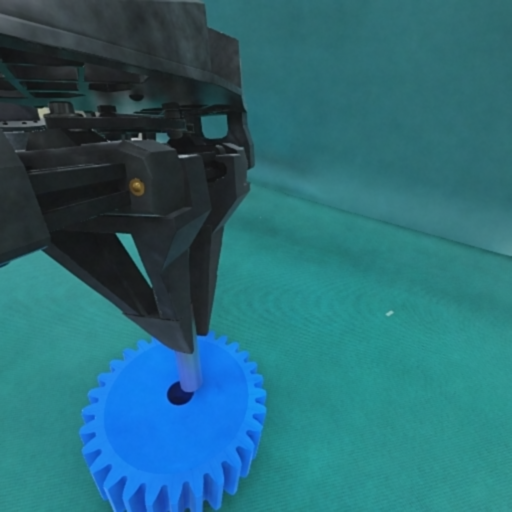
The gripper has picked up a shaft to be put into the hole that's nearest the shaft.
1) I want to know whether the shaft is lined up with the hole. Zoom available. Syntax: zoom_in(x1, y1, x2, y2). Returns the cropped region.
zoom_in(130, 320, 230, 420)
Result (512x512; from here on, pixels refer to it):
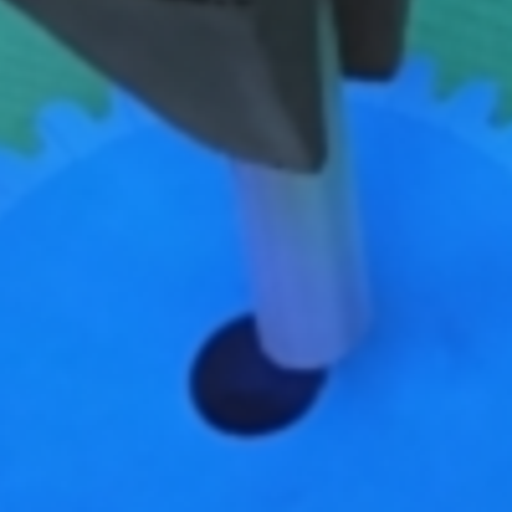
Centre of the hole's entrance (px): (259, 370)
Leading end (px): (316, 324)
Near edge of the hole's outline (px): (260, 432)
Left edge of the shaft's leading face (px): (259, 337)
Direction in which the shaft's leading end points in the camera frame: [0.02, 0.92, 0.40]
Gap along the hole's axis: 5.9 mm
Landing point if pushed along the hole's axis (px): (316, 357)
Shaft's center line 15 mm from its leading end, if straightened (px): (315, 237)
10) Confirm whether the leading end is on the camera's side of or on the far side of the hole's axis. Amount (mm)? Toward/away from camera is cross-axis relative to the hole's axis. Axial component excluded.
Far side, 0.6 mm
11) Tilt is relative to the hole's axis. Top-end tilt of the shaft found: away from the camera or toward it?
The top end is tilted 9.7° away from the camera.
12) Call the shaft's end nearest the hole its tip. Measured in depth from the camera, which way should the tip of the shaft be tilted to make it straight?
Away from the camera
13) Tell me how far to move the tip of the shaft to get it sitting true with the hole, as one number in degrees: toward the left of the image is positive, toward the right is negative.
5.6°
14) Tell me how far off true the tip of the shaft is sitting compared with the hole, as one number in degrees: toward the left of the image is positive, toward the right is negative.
-5.6°
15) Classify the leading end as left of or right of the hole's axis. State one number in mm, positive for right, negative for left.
6.1
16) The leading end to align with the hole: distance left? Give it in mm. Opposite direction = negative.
6.1
